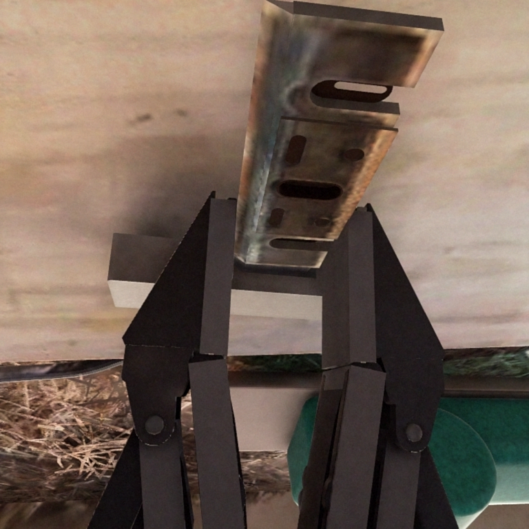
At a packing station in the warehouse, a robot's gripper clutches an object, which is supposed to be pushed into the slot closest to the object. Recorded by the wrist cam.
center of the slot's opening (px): (271, 266)
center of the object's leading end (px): (275, 261)
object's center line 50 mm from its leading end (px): (310, 156)
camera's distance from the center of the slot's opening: 14.7 cm
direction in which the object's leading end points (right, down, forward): [-0.12, 0.42, 0.90]
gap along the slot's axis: 6 mm
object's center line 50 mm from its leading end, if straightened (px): (336, 183)
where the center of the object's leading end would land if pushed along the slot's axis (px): (270, 267)
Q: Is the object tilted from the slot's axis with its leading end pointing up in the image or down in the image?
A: down
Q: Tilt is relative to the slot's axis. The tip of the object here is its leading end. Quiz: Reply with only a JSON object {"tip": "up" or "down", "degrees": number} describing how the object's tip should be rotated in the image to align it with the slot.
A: {"tip": "up", "degrees": 7}
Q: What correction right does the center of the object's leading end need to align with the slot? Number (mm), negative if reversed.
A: 0
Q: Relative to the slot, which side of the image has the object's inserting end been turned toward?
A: Right
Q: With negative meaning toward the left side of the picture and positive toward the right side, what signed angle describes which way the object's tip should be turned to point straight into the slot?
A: -6°
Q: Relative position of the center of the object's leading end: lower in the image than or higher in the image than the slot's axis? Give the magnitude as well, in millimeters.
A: 0 mm
